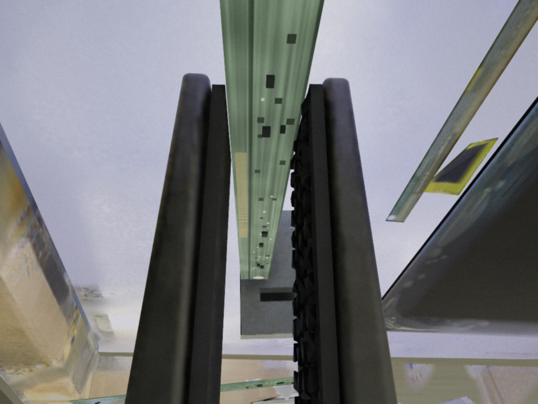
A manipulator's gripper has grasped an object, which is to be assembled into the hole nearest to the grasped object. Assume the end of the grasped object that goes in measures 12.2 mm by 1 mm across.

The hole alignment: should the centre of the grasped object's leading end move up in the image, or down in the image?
down
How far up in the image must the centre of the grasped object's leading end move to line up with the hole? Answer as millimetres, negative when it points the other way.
-6.4
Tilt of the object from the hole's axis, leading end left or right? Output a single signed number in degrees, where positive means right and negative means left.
0.9
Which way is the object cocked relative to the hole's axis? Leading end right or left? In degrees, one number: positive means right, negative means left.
0.9
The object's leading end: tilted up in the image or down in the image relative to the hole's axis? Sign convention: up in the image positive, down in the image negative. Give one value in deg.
-1.0
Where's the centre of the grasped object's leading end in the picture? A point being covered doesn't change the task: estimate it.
[254, 278]
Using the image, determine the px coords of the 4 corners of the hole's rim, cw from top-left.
[259, 287], [297, 286], [298, 300], [260, 301]
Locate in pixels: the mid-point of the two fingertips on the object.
[263, 124]
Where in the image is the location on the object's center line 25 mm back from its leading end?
[255, 263]
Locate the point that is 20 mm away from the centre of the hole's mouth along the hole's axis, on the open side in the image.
[283, 285]
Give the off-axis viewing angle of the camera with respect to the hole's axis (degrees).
10.9
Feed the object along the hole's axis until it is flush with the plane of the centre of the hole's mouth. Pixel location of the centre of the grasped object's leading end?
[254, 279]
